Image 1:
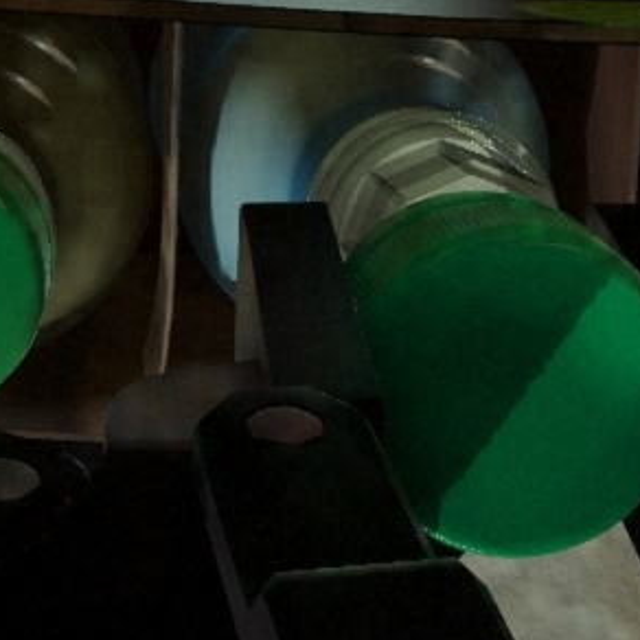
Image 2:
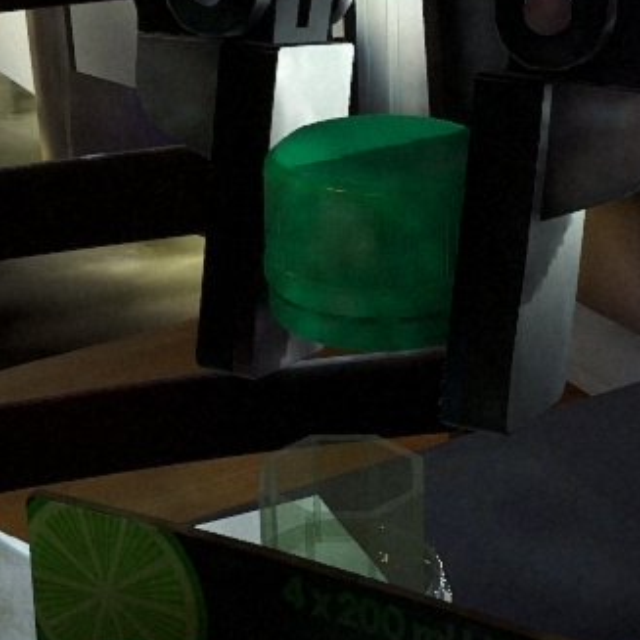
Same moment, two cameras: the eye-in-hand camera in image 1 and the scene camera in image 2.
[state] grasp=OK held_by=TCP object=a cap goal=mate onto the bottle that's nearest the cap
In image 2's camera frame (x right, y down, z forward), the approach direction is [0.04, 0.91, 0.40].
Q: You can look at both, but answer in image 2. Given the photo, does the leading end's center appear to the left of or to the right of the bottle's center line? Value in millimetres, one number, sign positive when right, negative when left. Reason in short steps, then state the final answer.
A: Leading end at (380, 302), bottle at (341, 474)
Gap along the axis ≈ 22.6 mm
Pushed straight on, it lands at (383, 476)
Its miss has a component of 41.4 px right
Scale that way ≈ 8.48 px/mm
Offset = 41.4 / 8.48 = 4.9 mm
Final answer: 4.9
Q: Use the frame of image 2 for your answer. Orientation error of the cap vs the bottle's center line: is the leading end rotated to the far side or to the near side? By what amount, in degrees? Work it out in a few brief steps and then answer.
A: If it were straight, the cap would be seen about 65° from end-on
It's seen about 65° from end-on
Its rear end leans 65 - 65 = 0°
Final answer: 0°
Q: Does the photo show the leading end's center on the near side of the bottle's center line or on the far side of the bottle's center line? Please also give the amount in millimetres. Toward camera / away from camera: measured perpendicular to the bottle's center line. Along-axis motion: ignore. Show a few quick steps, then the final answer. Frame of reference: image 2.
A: Image 2: leading end at (380, 302), bottle at (341, 474)
Image 1: leading end at (471, 340), bottle at (471, 269)
Let g be the gap along the axis, d the offset away from image 2's camera, and s the offset to the right in image 2
s ≈ 4.9 mm
In image 2 it looks 19.2 mm out along the axis: 0.86 g + 0.51 d - 0.01 s = 19.2
In image 1 it looks 4.0 mm out along the axis: 0.27 g + 0.89 d - 0.36 s = 4.0
Solving: g = 22.6 mm, d = -0.4 mm
Final answer: near side, 0.4 mm
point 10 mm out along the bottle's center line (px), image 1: (494, 290)
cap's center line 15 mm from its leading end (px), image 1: (510, 384)
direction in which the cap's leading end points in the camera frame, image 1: [-0.02, -0.05, 1.00]
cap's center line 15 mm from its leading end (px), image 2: (380, 177)
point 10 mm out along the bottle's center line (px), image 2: (339, 399)
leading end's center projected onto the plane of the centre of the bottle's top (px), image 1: (422, 285)
